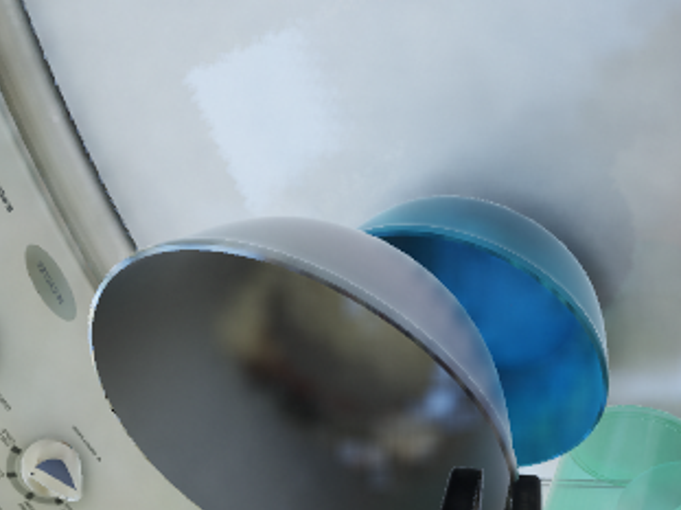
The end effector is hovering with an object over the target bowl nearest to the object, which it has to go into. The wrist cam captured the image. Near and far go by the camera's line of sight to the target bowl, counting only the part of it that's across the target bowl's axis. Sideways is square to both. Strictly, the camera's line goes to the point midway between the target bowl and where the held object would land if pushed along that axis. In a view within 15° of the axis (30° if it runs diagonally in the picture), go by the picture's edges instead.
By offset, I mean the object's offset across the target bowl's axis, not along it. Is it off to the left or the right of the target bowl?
left
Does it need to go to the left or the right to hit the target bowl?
right
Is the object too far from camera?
No
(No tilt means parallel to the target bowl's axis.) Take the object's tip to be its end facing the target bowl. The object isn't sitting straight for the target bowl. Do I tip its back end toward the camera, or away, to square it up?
Away
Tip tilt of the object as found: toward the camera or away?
As found, the tip is tilted 6° away from the camera.
